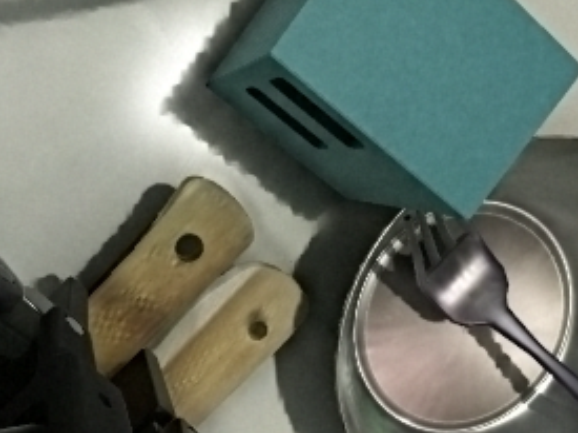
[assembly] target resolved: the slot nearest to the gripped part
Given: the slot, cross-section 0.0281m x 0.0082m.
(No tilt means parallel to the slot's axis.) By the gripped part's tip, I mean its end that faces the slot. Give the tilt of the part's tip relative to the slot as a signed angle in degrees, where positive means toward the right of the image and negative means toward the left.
+8°
